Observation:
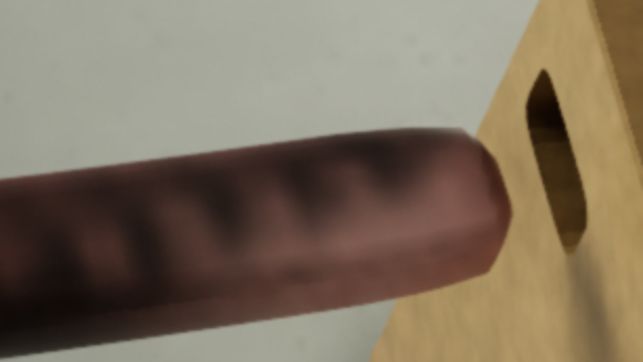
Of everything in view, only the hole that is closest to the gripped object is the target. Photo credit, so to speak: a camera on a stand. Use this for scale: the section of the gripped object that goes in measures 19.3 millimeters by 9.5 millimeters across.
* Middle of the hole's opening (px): (556, 162)
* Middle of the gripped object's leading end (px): (498, 193)
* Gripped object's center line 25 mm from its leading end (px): (286, 231)
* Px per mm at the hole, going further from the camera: 3.1
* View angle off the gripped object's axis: 70 deg
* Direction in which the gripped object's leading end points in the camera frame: [0.91, -0.16, 0.38]
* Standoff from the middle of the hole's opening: 8 mm
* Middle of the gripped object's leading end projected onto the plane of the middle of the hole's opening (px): (567, 187)
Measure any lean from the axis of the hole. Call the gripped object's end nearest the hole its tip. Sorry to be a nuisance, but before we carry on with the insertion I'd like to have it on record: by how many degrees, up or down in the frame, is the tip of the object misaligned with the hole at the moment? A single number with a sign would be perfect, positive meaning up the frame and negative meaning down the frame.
+4°
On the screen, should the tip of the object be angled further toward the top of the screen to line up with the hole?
No
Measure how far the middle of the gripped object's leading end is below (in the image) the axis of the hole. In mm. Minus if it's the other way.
3
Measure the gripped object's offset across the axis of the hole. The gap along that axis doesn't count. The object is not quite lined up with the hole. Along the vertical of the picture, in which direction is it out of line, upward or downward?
Downward
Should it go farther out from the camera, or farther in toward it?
Farther out from the camera, 3 mm.
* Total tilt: 4 deg
